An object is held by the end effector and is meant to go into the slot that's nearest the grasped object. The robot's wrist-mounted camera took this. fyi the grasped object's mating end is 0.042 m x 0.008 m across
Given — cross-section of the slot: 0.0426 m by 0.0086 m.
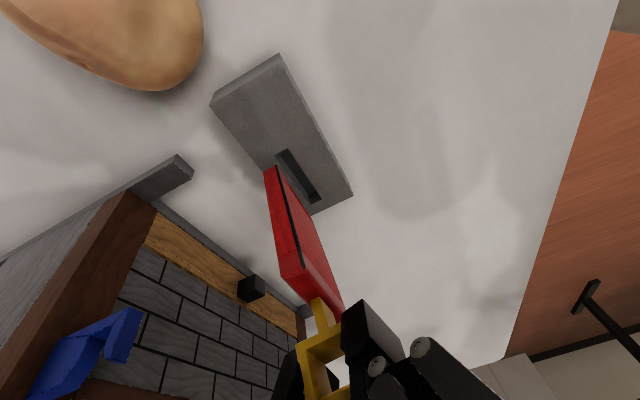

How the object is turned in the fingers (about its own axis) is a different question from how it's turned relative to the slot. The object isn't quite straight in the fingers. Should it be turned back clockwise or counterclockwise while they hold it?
It should be turned back counterclockwise, 15 degrees.
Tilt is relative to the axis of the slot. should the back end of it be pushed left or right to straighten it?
left
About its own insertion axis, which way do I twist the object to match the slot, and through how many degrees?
Counterclockwise, through 3 degrees.
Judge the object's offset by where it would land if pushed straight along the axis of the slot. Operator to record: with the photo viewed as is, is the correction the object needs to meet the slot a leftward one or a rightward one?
Rightward
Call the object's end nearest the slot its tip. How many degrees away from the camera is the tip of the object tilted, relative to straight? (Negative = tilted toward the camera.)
5°
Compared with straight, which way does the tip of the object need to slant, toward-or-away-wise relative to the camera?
Toward the camera
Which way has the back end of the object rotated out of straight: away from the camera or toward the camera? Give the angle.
Toward the camera, 5°
